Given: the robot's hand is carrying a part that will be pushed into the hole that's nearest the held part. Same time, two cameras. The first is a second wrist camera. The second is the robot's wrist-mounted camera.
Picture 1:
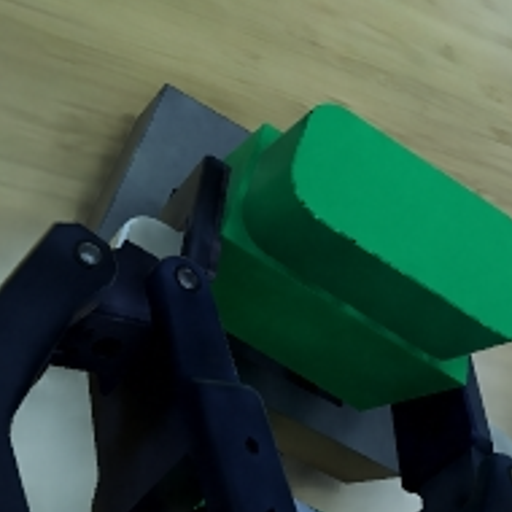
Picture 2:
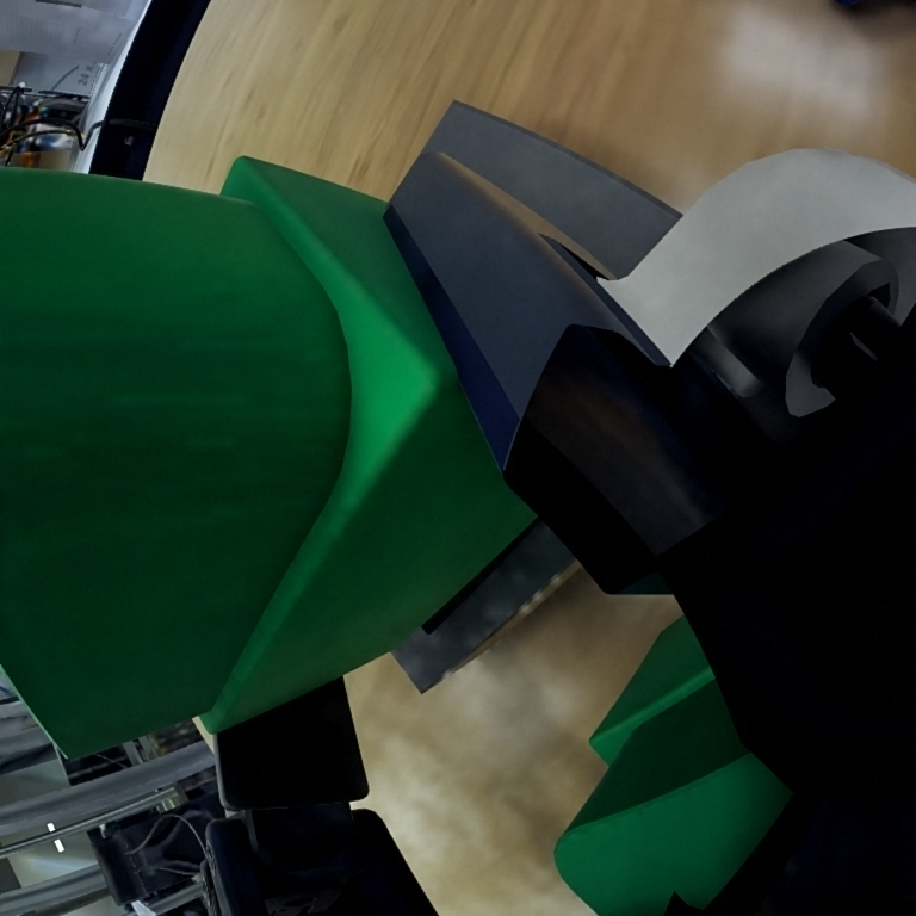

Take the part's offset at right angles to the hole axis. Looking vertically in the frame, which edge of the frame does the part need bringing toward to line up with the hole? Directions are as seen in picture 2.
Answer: The top edge

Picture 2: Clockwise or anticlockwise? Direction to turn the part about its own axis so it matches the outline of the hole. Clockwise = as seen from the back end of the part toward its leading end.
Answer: Anticlockwise

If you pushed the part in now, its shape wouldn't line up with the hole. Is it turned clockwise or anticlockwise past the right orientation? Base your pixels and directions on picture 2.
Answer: It's turned clockwise past it.

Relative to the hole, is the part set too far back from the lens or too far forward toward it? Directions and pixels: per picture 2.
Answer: Too far forward toward the lens, 2.1 mm.

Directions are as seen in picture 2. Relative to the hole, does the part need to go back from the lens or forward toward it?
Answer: Back from the lens, 2.1 mm.
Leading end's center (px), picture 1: (276, 292)
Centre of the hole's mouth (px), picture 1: (255, 293)
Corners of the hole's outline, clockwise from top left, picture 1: (173, 186), (360, 290), (342, 409), (129, 297)
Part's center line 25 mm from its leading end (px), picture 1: (329, 264)
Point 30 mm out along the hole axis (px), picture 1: (314, 260)
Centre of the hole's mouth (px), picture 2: (461, 465)
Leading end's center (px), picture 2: (432, 476)
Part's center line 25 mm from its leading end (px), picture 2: (291, 503)
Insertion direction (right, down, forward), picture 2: [0.61, -0.10, 0.79]
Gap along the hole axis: 0.0102 m
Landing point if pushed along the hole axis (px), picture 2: (471, 468)
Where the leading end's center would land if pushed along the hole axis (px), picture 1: (257, 302)
